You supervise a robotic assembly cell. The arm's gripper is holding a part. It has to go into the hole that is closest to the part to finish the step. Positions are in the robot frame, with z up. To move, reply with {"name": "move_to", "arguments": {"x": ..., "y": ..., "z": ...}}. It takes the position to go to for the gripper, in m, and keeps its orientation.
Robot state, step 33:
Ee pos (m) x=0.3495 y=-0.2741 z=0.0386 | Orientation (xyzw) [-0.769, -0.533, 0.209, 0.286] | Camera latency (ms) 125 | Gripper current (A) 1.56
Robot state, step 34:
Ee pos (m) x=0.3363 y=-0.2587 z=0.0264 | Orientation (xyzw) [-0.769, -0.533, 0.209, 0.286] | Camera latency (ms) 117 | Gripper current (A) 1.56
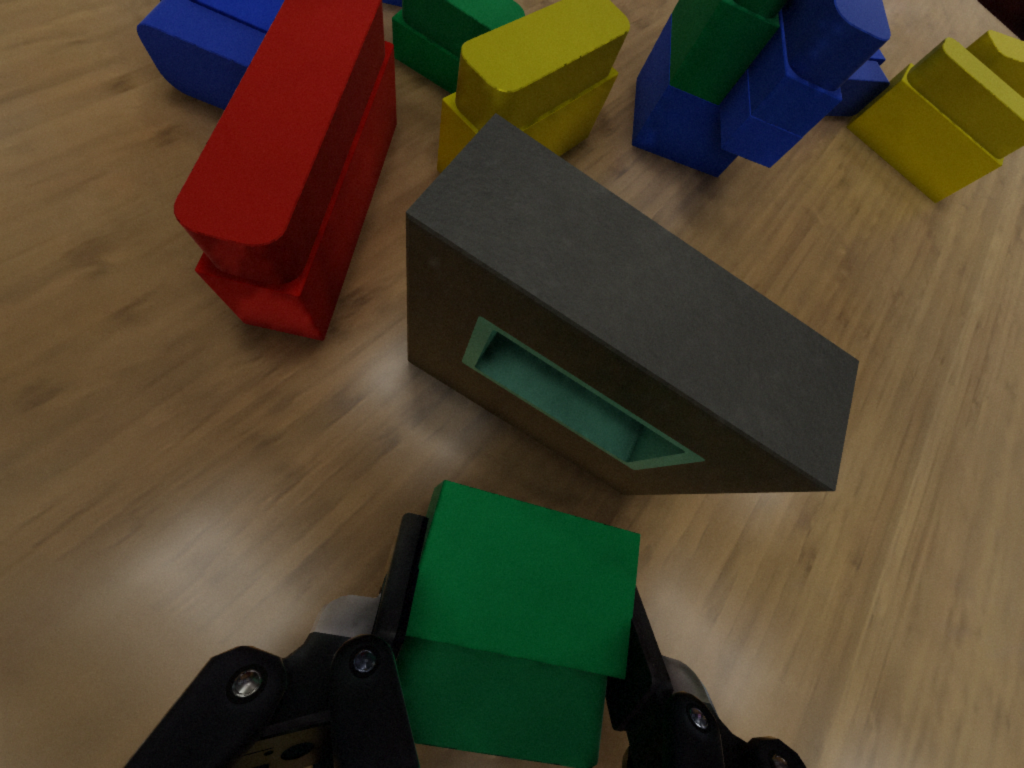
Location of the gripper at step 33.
x=0.3495 y=-0.2741 z=0.0386
